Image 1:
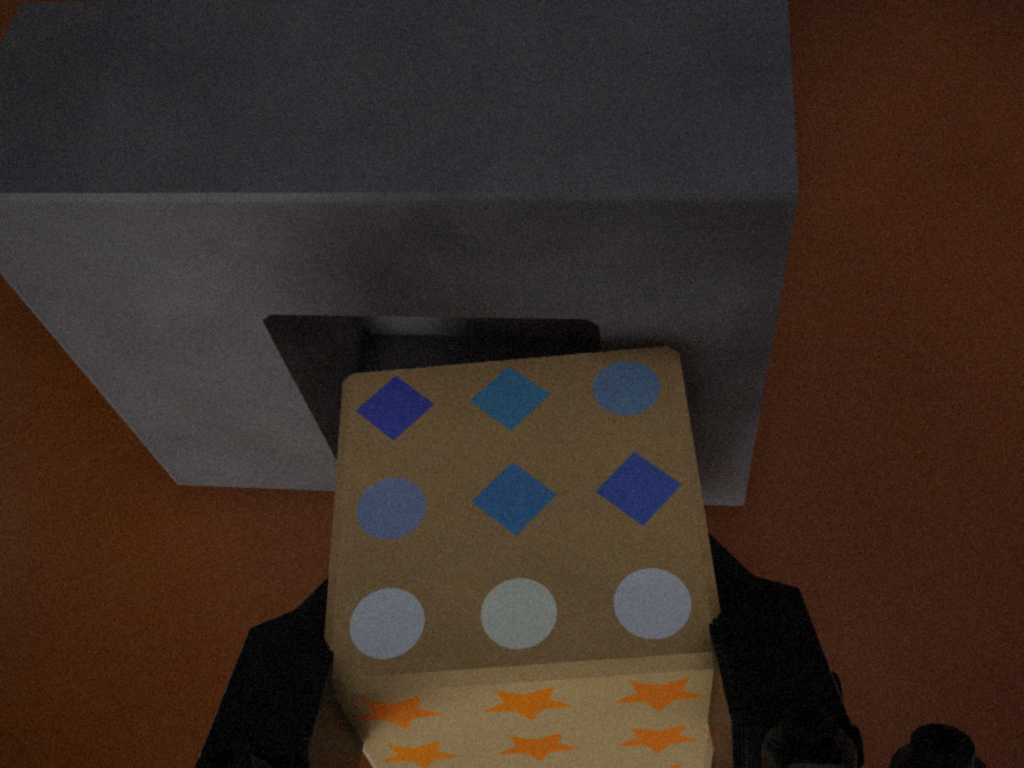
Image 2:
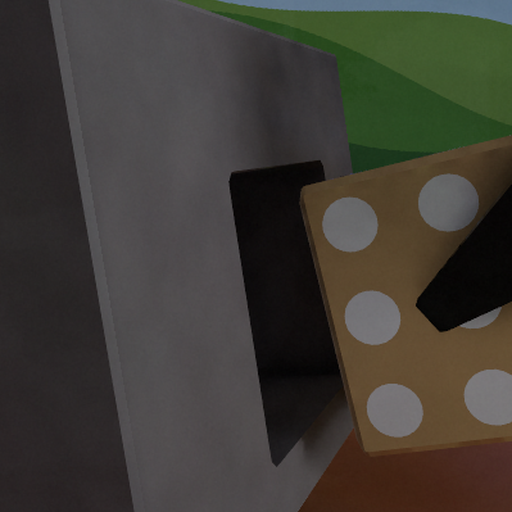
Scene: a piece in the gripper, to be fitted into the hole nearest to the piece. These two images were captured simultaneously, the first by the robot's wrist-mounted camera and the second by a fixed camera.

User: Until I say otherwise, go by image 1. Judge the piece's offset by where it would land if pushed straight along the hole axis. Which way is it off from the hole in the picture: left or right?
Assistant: Right
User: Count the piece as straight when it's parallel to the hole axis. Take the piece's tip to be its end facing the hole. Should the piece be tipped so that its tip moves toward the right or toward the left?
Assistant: Its tip should move toward the right.
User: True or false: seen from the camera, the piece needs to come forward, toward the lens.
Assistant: True
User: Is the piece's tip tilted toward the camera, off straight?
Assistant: No.
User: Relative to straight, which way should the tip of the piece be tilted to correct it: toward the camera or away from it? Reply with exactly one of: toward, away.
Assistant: toward
